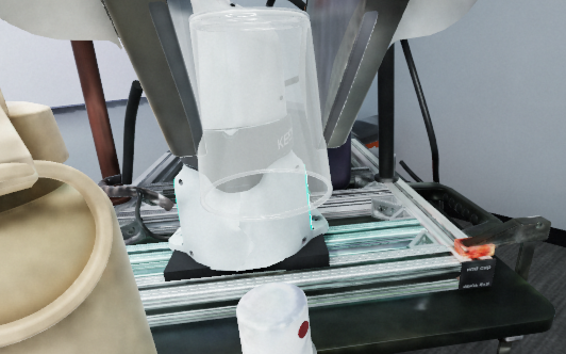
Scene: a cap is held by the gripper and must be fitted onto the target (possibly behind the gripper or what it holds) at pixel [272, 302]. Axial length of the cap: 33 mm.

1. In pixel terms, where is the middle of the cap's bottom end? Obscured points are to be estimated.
(267, 192)

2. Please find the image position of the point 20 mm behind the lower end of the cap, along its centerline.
(257, 93)

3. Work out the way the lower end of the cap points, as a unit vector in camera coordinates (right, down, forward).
[0.04, 0.92, 0.38]

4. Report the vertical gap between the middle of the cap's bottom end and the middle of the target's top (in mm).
30

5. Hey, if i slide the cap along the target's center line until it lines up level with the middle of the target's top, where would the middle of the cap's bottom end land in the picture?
(280, 305)

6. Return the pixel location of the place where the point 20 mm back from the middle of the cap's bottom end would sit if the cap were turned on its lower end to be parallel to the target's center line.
(256, 93)

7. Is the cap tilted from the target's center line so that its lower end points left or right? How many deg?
0 degrees

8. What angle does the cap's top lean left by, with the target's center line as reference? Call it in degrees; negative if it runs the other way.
0

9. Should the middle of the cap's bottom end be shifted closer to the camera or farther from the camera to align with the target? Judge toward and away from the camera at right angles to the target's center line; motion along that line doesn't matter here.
farther
